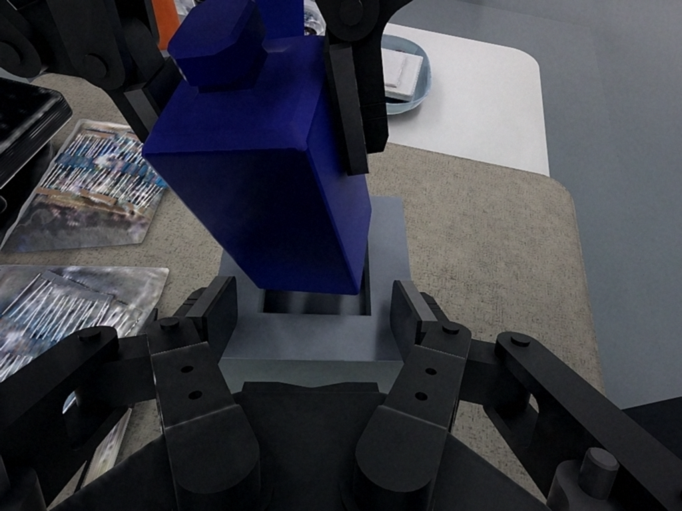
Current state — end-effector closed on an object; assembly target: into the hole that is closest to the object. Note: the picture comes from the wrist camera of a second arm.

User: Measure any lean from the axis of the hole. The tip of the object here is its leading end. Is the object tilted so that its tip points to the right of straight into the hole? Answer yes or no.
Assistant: yes

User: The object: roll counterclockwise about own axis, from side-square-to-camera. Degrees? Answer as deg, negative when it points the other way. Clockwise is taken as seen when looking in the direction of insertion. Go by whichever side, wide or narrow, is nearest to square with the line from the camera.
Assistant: -32

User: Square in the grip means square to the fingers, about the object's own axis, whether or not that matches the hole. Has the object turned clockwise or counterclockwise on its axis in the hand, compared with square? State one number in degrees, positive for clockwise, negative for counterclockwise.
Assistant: 11

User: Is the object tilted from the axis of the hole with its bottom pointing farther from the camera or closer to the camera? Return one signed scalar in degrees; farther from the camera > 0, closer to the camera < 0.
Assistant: 0

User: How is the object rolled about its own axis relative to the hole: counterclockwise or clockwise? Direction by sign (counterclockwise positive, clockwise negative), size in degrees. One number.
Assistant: -9

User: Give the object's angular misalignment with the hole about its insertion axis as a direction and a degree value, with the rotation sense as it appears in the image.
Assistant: clockwise 9 deg

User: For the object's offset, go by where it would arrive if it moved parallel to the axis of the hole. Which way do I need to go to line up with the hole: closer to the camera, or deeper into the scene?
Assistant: Closer to the camera.

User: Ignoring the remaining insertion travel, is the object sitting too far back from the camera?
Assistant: Yes.

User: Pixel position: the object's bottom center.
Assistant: (317, 247)

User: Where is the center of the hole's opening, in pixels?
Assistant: (316, 265)

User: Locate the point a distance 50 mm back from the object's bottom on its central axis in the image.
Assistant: (278, 166)

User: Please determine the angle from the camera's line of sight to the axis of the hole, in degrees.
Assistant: 30°

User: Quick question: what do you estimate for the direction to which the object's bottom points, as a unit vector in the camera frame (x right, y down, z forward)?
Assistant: [0.19, 0.51, 0.84]

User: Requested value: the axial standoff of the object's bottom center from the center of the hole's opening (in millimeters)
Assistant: 11 mm

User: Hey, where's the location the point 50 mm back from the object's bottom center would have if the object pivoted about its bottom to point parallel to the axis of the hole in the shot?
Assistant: (319, 164)

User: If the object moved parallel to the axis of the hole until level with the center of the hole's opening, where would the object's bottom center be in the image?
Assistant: (316, 260)

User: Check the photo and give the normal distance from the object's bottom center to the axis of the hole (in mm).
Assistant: 2 mm
